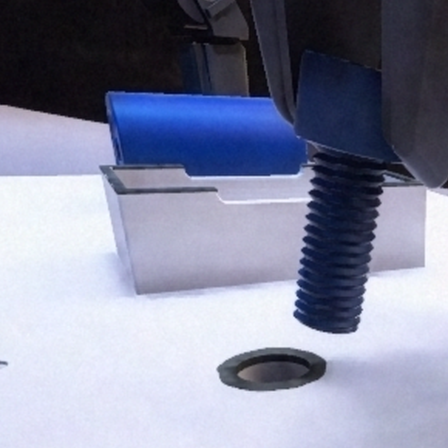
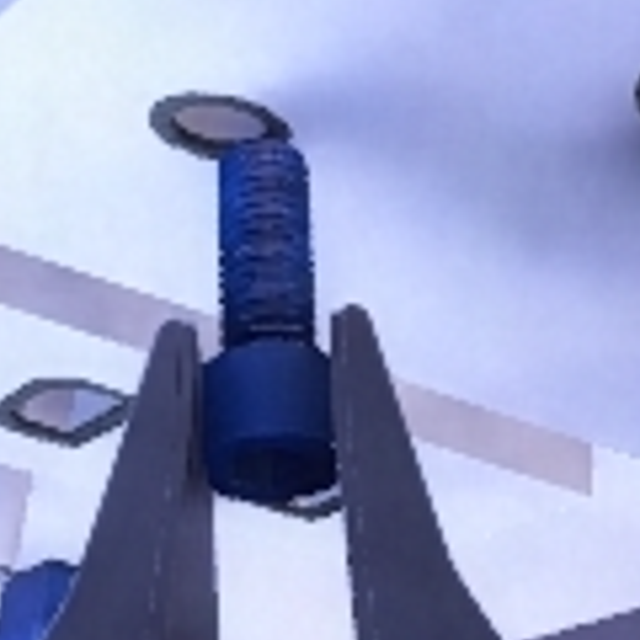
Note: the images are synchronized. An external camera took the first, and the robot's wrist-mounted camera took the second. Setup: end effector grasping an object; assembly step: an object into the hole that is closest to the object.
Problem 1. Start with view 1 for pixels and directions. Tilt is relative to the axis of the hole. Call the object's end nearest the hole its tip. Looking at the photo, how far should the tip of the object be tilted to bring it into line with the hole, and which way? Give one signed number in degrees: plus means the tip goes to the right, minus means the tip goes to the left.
11°
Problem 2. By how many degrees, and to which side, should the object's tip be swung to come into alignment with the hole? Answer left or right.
11 degrees, right
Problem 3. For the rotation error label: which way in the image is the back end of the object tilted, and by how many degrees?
Right, 11°
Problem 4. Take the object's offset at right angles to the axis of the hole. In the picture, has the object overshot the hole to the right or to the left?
It has overshot to the right.
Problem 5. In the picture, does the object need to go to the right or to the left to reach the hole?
It needs to go to the left.
